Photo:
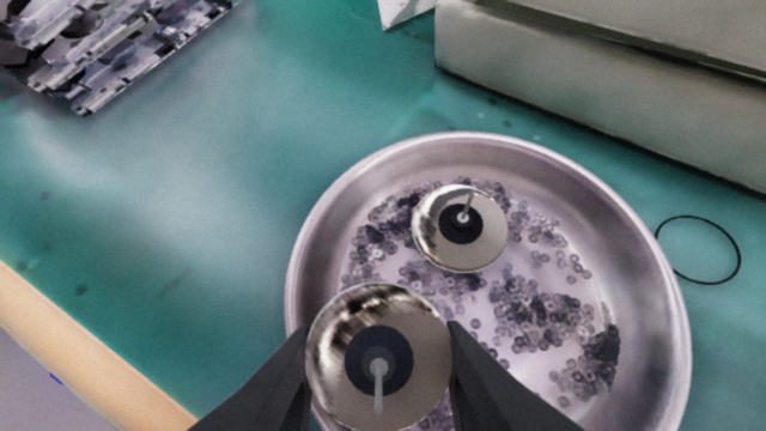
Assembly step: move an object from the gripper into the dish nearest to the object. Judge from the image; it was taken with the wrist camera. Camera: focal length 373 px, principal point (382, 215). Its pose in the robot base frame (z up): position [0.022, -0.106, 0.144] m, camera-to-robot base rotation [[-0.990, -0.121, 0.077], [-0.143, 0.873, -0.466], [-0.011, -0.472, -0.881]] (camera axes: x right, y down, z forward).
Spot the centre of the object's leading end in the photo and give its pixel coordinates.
(379, 353)
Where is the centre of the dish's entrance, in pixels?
(480, 282)
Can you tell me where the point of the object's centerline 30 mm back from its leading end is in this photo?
(378, 406)
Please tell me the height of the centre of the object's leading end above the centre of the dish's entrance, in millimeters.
15.3 mm
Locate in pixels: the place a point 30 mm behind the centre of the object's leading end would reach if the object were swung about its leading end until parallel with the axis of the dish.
(376, 332)
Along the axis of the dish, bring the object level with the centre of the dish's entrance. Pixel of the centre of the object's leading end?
(380, 361)
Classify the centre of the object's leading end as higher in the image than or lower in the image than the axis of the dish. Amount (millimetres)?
lower, 25.0 mm
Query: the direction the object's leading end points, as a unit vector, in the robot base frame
[0.08, -0.43, -0.90]
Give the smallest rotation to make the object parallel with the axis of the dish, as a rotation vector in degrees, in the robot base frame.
[26, 5, 0]
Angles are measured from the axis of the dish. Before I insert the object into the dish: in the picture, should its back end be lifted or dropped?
Lifted
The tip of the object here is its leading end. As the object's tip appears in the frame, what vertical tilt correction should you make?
Tip tilted down
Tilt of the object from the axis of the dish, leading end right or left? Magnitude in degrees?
left, 1°
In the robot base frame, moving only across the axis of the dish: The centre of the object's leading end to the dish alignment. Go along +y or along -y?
-y
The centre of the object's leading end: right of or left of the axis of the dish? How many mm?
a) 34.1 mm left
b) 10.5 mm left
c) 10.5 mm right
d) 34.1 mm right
a
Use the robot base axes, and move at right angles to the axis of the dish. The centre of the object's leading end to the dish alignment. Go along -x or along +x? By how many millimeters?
-x, 30.2 mm
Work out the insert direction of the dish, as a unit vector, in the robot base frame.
[0.00, 0.00, -1.00]
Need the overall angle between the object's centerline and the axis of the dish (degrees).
26°
